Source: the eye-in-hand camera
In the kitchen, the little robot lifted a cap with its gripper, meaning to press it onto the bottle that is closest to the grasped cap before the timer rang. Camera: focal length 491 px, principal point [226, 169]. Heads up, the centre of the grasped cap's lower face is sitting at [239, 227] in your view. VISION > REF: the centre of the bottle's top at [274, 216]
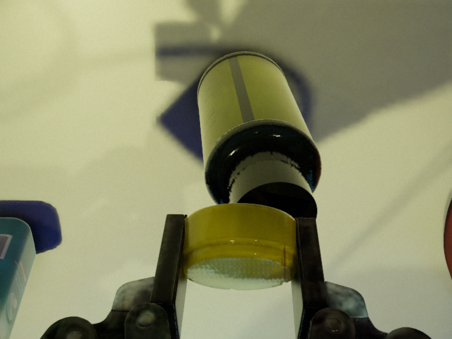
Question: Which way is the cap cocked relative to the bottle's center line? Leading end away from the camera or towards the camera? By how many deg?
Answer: 25° towards

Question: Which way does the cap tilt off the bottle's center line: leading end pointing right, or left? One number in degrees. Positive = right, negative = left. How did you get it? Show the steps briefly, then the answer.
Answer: Leading end at [239, 227]
10 mm back along its center line: [239, 254]
If it were straight, that would be at [243, 247]
The difference has a component of 5.4 px left
At about 2.97 px/mm, that's 5.4 / 2.97 = 1.8 mm
Its rear end leans asin(1.8 / 10) = 10° that way, so its leading end points right
Final answer: 10

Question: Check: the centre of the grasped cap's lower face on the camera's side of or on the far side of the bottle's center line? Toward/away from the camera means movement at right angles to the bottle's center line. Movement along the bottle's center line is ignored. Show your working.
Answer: Leading end at [239, 227], bottle at [274, 216]
Gap along the axis ≈ 10.4 mm
Pushed straight on, it lands at [236, 208]
Its miss has a component of 15.7 px towards the camera
Scale that way ≈ 2.06 px/mm
Offset = 15.7 / 2.06 = 7.6 mm
Final answer: Camera's side

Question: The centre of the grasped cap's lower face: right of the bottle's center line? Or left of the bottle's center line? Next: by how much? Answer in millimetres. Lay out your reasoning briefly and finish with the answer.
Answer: Leading end at [239, 227], bottle at [274, 216]
Gap along the axis ≈ 10.4 mm
Pushed straight on, it lands at [236, 208]
Its miss has a component of 35.1 px left
Scale that way ≈ 2.7 px/mm
Offset = 35.1 / 2.7 = 13.0 mm
Final answer: 13.0 mm left
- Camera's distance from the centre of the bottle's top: 18.6 cm
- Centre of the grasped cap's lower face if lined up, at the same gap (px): [279, 235]
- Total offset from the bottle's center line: 15.1 mm
